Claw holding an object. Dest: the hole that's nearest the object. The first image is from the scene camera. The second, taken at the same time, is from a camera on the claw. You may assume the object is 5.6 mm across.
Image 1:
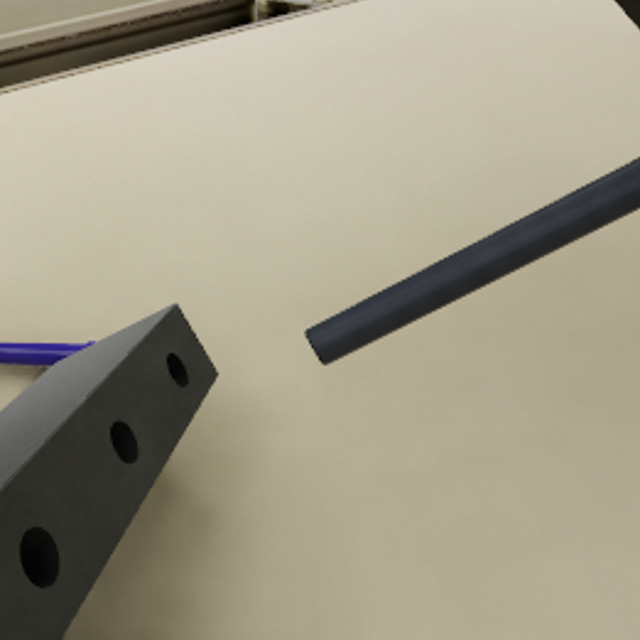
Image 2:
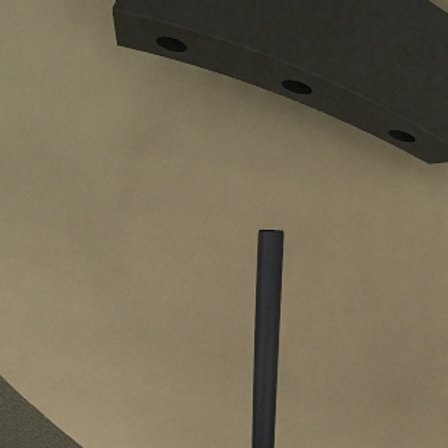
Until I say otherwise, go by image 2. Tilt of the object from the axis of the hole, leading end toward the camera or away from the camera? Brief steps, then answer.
If it were straight, the object would be seen about 87° from end-on
It's seen about 91° from end-on
Its back end leans 91 - 87 = 4° away from the camera, so its leading end points toward the camera
=> toward

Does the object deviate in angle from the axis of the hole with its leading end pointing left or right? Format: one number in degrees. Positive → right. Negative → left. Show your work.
Leading end at (271, 230)
50 mm back along its center line: (263, 440)
If it were straight, that would be at (212, 439)
The difference has a component of 50.2 px right
At about 4.14 px/mm, that's 50.2 / 4.14 = 12.1 mm
Its back end leans asin(12.1 / 50) = 14° that way, so its leading end points left
=> -14
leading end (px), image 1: (313, 348)
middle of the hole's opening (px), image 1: (124, 442)
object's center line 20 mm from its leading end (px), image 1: (450, 279)
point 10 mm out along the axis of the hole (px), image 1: (176, 421)
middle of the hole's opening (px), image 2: (296, 87)
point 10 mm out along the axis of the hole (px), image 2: (283, 126)
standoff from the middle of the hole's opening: 32.6 mm
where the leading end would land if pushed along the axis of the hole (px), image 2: (313, 92)
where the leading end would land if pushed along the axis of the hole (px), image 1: (129, 425)
